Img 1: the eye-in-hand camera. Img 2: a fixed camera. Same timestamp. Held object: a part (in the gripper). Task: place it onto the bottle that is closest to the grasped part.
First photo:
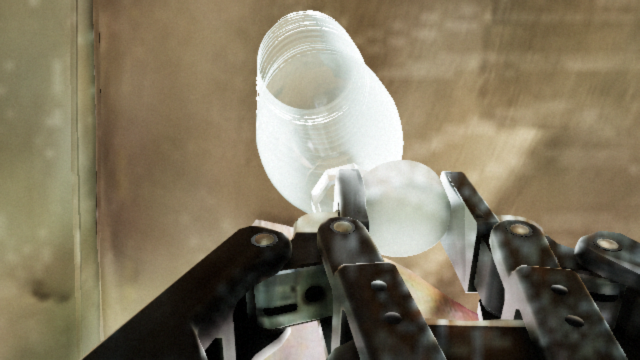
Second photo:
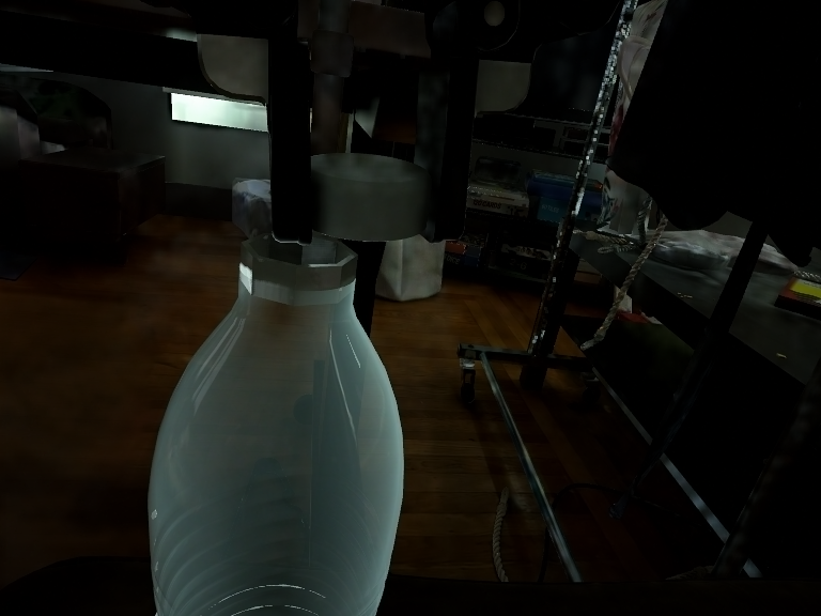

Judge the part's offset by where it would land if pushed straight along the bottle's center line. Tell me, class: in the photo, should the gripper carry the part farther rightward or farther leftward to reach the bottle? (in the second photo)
It should carry it farther leftward.
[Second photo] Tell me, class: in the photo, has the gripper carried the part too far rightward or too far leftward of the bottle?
It has carried it too far rightward.
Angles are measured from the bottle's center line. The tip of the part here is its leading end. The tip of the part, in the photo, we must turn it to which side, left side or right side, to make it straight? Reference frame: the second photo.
left
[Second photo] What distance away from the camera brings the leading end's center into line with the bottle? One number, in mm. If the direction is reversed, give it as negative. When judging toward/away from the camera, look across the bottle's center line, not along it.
-8.1
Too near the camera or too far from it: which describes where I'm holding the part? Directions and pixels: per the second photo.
Too far from it.
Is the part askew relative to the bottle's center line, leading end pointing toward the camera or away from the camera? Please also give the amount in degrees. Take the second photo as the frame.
Away, 5°
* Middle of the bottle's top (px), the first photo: [350, 207]
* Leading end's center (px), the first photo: [397, 199]
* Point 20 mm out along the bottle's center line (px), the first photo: [359, 241]
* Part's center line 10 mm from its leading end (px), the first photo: [402, 217]
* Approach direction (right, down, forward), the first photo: [-0.09, -0.46, 0.88]
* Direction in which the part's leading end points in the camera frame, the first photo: [-0.03, -0.53, 0.85]
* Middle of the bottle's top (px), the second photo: [300, 248]
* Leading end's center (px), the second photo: [362, 218]
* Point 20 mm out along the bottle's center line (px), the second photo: [307, 153]
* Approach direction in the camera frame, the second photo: [-0.14, 0.92, 0.38]
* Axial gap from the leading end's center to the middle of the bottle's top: 6.1 mm
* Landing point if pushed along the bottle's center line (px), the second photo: [360, 244]
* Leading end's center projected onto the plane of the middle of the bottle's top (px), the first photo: [393, 190]
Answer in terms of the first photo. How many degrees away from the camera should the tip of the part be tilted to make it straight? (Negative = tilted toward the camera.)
3°
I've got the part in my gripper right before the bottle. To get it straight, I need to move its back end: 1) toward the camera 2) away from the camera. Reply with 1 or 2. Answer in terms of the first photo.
1
